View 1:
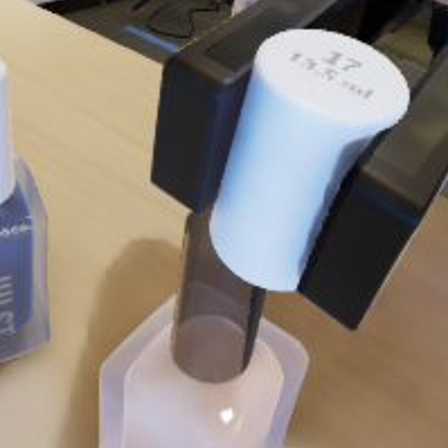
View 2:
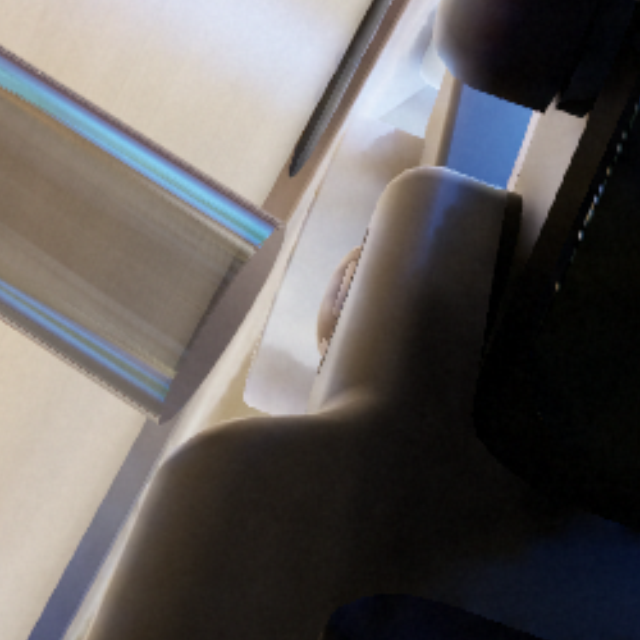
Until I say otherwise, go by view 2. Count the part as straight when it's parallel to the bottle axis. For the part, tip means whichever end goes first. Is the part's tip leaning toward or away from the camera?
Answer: It's leaning toward the camera.
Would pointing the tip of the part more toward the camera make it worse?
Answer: Yes
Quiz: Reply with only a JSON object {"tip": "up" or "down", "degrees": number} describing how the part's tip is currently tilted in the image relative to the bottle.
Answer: {"tip": "down", "degrees": 10.2}
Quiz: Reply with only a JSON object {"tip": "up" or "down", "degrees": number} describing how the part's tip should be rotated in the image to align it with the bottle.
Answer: {"tip": "up", "degrees": 10.2}
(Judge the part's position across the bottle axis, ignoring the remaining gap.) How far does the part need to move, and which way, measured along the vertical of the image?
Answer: 5.5 mm toward the bottom
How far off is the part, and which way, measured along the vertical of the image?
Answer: 5.5 mm toward the top
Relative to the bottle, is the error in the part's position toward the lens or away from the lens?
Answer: Toward the lens
